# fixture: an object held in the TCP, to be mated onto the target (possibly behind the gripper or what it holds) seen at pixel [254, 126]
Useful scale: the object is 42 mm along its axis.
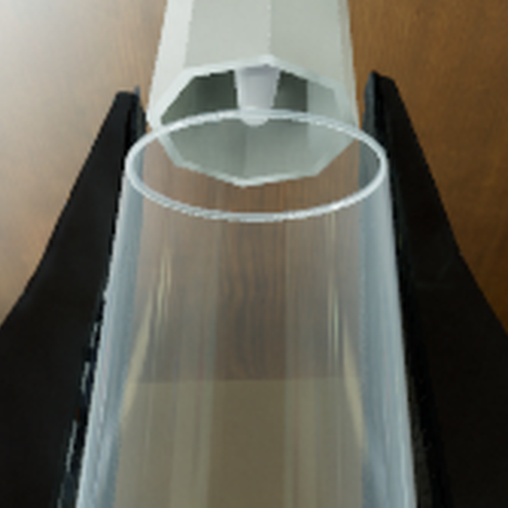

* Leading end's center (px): [258, 169]
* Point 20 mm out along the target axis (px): [247, 296]
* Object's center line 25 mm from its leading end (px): [251, 422]
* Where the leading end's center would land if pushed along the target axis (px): [259, 144]
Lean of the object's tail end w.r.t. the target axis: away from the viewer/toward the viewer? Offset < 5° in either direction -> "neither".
Away
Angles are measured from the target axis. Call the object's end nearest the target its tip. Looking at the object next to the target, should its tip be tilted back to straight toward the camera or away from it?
Its tip should be tilted back away from the camera.
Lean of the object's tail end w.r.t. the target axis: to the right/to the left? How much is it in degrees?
Right, 1°
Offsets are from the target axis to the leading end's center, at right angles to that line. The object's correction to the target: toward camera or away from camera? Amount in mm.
Toward camera, 3.6 mm.
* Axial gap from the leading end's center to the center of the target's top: 3.5 mm
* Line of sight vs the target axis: 54°
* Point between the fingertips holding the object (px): [254, 113]
